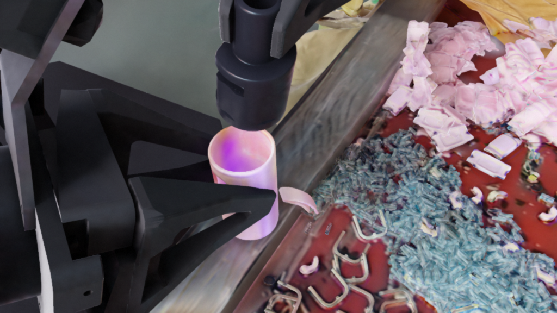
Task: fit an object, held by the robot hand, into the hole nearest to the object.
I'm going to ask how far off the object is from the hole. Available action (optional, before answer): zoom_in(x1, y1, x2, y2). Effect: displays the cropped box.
zoom_in(70, 0, 380, 310)
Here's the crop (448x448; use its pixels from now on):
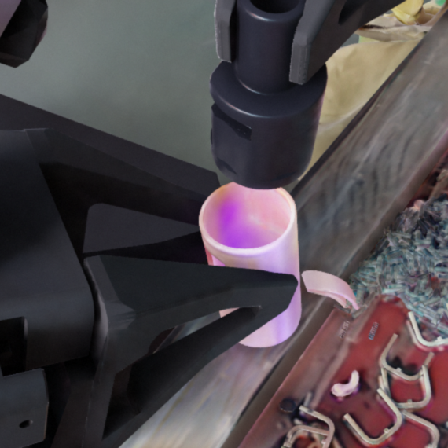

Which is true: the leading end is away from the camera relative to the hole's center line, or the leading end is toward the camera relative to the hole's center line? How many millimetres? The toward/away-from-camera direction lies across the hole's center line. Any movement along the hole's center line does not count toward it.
toward, 6.1 mm

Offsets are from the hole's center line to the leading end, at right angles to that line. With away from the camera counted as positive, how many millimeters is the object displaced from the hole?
-6.1 mm

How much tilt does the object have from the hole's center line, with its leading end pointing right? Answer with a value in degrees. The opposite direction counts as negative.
-6

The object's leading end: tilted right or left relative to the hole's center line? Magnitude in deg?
left, 6°

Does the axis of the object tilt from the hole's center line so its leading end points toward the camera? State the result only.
no

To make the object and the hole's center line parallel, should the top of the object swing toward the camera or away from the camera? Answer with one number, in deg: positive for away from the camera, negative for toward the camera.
+13

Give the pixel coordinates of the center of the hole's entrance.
[247, 213]

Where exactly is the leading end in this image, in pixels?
[262, 148]

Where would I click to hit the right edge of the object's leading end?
[311, 145]

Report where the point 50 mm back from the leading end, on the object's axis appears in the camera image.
[273, 4]

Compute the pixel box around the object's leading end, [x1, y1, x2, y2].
[211, 107, 312, 191]

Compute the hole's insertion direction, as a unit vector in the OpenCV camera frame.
[0.03, 0.64, 0.77]

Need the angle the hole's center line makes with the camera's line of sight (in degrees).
42°

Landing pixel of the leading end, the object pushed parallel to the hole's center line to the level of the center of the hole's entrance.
[270, 225]

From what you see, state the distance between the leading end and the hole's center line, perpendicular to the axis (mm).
8.9 mm
